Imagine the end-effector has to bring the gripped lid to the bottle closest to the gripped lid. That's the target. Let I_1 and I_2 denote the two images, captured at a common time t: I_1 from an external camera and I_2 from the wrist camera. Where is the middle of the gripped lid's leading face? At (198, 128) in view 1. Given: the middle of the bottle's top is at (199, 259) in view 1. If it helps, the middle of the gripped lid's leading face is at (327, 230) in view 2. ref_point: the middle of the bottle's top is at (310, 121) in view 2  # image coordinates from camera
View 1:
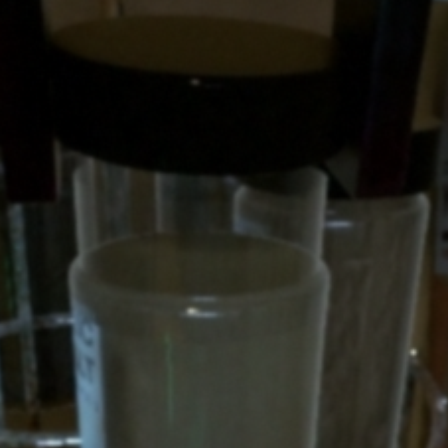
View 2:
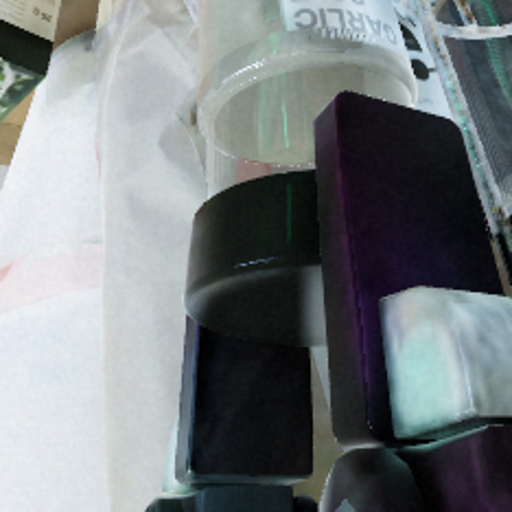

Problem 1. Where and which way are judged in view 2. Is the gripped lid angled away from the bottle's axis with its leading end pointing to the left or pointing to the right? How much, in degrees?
7° right
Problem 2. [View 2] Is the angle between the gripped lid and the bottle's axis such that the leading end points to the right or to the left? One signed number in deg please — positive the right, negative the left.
7
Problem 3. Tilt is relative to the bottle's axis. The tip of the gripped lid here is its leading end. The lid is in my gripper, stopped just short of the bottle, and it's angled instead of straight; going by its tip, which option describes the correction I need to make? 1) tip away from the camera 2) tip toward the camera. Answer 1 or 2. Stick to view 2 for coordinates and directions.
2
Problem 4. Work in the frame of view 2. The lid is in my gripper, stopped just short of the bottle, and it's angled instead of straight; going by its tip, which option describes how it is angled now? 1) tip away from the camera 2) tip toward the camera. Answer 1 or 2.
1
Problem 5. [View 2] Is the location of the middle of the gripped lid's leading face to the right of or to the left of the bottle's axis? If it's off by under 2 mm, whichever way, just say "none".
none
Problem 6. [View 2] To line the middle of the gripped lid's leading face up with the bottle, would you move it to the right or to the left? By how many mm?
0 mm
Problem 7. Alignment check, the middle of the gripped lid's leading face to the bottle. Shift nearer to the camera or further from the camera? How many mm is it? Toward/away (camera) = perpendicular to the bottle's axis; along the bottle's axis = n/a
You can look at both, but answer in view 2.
0 mm
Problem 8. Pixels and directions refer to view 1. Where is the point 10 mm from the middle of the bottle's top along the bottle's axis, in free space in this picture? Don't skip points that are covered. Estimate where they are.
(199, 198)
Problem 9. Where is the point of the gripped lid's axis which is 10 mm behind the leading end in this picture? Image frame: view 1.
(201, 58)
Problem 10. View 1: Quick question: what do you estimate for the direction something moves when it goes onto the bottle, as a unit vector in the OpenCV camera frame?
[-0.01, 0.88, 0.48]
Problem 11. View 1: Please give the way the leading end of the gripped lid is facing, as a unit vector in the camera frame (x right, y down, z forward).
[-0.05, 0.81, 0.58]
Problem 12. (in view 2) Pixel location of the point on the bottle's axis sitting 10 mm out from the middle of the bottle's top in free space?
(317, 171)
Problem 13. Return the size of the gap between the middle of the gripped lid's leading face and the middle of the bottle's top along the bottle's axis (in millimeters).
20
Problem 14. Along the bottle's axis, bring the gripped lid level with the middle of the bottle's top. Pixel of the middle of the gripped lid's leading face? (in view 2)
(311, 121)
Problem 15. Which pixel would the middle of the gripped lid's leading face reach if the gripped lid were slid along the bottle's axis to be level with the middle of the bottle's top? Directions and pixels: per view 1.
(198, 259)
